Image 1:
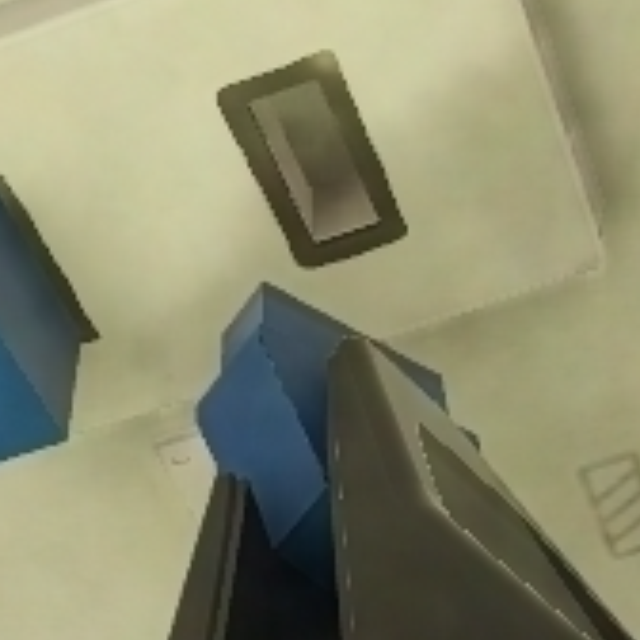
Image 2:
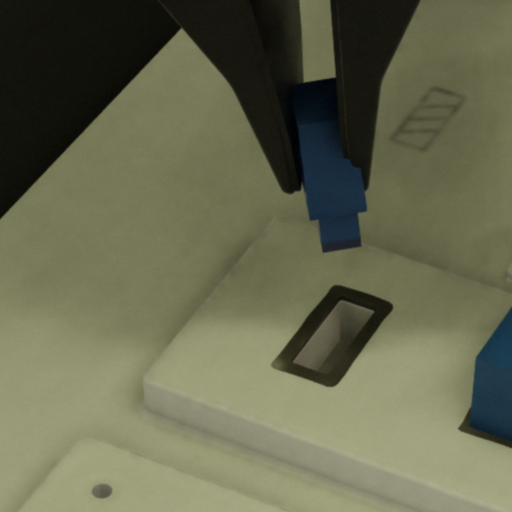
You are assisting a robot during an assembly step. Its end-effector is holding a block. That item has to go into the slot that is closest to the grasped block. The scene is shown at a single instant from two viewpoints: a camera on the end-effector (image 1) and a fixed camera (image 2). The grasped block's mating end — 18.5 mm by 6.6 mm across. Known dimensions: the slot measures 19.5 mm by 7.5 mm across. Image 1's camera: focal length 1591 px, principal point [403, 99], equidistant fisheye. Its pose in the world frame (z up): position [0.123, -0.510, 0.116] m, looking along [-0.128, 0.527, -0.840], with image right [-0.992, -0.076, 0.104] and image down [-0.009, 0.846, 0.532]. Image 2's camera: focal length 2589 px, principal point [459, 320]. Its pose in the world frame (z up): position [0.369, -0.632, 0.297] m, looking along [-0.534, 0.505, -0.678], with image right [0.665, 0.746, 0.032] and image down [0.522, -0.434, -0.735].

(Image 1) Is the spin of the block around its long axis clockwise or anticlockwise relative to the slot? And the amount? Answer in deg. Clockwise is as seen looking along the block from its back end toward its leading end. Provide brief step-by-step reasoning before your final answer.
Across its leading end, its midline runs from [241, 307] to [420, 402]
Matched to the slot, that would run from [294, 270] to [369, 435]
So it's rolled about 36° anticlockwise
So: anticlockwise, 36 degrees

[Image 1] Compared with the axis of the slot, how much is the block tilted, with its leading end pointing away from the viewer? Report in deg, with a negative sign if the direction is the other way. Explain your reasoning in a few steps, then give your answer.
If it were straight, the block would be seen about 42° from end-on
It's seen about 34° from end-on
Its back end leans 42 - 34 = 8° toward the viewer, so its leading end points away from the viewer
So: +8

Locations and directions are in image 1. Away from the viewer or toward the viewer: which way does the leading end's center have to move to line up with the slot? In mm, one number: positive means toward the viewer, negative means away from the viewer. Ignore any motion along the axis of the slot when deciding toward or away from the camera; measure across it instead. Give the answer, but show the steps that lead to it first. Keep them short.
Image 1: leading end at [333, 356], slot at [315, 166]
Image 2: leading end at [333, 210], slot at [334, 334]
Let g be the gap along the axis, d the offset away from image 1's camera, and s the offset to the right in image 1
s ≈ -0.2 mm
In image 1 it looks 16.3 mm out along the axis: 0.57 g + 0.82 d = 16.3
In image 2 it looks 0.0 mm across the axis (right is positive): 0.68 d - 0.73 s = 0.0
Solving: g = 28.9 mm, d = -0.2 mm
So: -0.2

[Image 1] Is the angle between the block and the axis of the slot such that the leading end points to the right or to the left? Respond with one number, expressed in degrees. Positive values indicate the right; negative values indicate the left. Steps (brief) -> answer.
Leading end at [333, 356]
10 mm back along its center line: [338, 425]
If it were straight, that would be at [341, 437]
The difference has a component of 1.4 px to the left
At about 12.41 px/mm, that's 1.4 / 12.41 = 0.1 mm
Its back end leans asin(0.1 / 10) = 1° that way, so its leading end points to the right
So: +1
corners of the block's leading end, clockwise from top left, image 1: [262, 279], [442, 375], [399, 427], [221, 335]
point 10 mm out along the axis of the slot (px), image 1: [321, 226]
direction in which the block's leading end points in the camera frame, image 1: [-0.08, -0.42, 0.91]
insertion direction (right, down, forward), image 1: [-0.10, -0.53, 0.84]
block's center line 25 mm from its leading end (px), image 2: [320, 104]
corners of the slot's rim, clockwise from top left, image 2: [340, 295], [377, 308], [327, 375], [289, 361]
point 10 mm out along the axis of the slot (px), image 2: [333, 292]
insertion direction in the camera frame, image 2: [-0.03, 0.73, 0.68]
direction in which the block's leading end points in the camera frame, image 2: [0.05, 0.66, 0.75]
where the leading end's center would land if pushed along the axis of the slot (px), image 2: [334, 335]
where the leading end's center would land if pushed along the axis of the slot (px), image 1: [313, 165]
